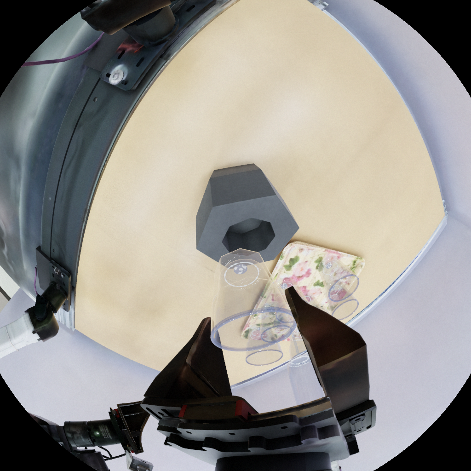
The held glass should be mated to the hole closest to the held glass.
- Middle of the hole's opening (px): (249, 238)
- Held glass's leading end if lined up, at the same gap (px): (256, 262)
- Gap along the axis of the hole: 31.7 mm
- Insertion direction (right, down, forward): [-0.16, -0.71, 0.69]
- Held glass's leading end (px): (240, 267)
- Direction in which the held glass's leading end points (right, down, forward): [-0.13, -0.55, 0.82]
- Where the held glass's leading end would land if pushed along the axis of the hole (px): (235, 243)
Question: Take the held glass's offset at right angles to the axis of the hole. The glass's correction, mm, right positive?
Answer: 16.0 mm
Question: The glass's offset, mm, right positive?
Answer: -16.0 mm
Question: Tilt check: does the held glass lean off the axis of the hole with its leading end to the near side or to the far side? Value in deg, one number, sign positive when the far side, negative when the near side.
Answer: 12.2
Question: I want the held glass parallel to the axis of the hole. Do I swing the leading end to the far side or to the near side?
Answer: Near side
